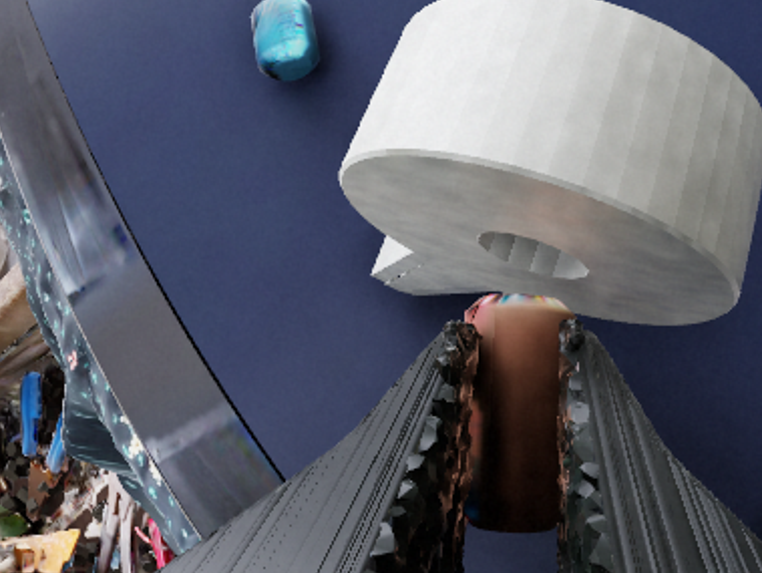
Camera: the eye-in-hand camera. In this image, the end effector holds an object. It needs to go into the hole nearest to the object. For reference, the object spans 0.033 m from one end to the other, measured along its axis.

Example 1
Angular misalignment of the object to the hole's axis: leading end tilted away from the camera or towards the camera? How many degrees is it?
Towards, 3 deg

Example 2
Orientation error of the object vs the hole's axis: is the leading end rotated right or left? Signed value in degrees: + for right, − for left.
-15

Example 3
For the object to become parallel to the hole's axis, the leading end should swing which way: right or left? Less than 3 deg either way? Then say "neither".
Right
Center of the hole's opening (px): (532, 256)
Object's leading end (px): (521, 300)
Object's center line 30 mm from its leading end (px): (512, 506)
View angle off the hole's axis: 74 deg
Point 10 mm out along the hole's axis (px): (511, 318)
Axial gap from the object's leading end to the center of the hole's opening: 7.2 mm
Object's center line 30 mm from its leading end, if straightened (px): (454, 497)
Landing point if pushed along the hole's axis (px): (536, 254)
